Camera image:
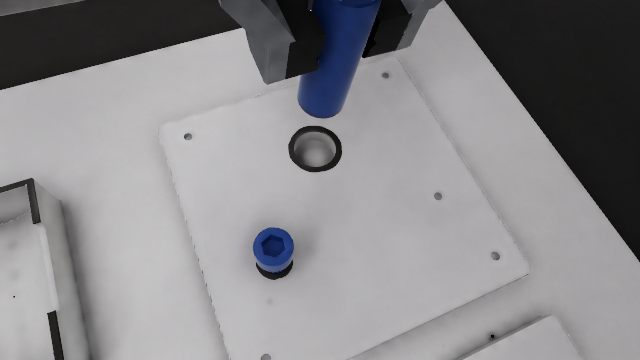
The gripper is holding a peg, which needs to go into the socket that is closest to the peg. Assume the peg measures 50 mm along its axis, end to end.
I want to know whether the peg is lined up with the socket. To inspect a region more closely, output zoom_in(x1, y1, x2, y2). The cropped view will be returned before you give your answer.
zoom_in(180, 0, 470, 290)
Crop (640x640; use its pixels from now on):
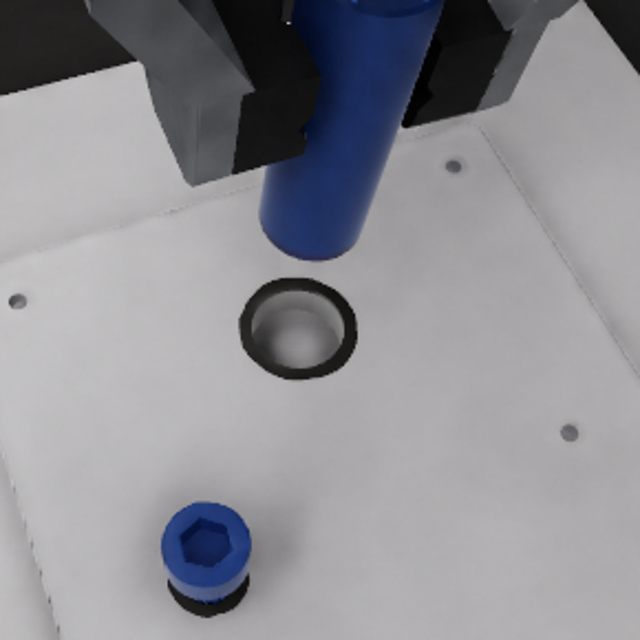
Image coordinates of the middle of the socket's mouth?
(297, 327)
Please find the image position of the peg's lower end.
(310, 217)
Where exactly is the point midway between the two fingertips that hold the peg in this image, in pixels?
(325, 110)
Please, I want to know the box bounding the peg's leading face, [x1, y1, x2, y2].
[258, 173, 362, 263]
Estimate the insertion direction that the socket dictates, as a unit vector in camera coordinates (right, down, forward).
[-0.07, 0.44, 0.90]
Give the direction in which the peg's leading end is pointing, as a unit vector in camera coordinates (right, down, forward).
[-0.14, 0.38, 0.91]
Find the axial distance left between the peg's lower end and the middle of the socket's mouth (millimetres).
33.1 mm
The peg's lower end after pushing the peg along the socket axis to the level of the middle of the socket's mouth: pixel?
(298, 326)
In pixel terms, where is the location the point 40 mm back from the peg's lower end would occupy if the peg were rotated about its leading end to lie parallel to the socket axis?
(335, 6)
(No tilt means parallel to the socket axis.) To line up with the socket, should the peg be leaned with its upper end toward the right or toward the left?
Its upper end should be leaned toward the left.
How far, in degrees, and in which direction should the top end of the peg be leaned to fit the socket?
5° to the left
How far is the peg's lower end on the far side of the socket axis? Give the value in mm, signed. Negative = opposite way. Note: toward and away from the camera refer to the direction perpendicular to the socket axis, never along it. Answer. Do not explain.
0.2
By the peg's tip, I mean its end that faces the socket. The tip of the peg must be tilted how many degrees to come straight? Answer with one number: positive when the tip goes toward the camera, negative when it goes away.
+3°
